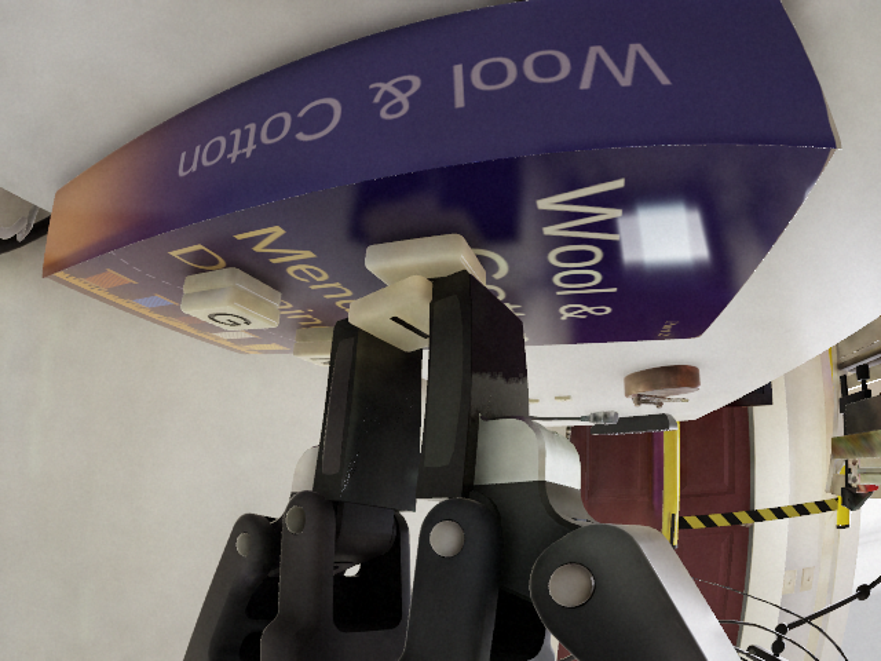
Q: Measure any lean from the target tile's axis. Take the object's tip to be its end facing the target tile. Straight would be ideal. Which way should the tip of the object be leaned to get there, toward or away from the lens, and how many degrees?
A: Toward the lens, 10.8°
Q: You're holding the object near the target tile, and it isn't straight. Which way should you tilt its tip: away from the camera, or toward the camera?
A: toward
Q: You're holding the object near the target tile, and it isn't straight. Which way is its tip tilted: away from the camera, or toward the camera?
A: away
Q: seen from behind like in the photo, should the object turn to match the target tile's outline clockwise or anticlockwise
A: clockwise
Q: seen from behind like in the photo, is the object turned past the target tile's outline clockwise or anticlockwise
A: anticlockwise
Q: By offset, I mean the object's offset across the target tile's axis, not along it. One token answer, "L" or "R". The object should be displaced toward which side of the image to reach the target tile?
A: R
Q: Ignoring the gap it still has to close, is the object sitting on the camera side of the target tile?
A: No
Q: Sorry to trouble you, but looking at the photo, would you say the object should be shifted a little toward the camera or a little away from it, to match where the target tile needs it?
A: toward
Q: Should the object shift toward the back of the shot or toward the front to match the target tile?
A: Toward the front
